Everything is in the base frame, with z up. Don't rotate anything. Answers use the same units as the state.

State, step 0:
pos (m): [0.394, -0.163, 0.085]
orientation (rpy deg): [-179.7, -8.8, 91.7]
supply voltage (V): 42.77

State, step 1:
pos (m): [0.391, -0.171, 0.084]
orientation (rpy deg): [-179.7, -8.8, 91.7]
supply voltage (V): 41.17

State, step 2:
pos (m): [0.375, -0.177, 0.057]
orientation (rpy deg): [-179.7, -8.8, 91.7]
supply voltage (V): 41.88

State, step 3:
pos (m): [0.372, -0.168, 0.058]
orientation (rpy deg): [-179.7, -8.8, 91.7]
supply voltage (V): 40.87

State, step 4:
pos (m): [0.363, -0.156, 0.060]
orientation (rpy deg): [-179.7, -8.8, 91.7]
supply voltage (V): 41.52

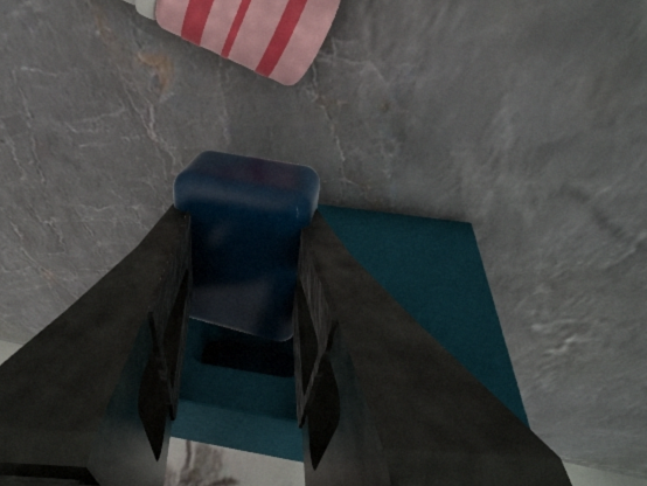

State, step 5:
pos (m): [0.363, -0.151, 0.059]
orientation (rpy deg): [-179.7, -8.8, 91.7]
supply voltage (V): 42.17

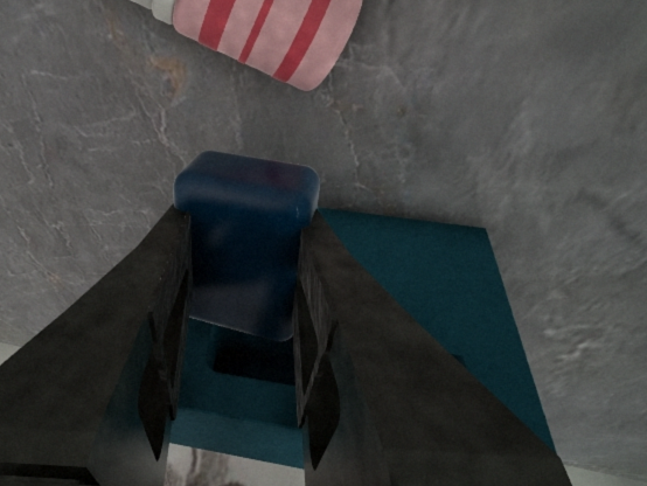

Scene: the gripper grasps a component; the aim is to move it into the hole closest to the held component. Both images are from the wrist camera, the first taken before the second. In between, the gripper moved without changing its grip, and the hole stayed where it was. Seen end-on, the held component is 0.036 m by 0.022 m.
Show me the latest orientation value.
[-179.7, -8.8, 91.7]
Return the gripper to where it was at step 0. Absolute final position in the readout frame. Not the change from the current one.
[0.394, -0.163, 0.085]
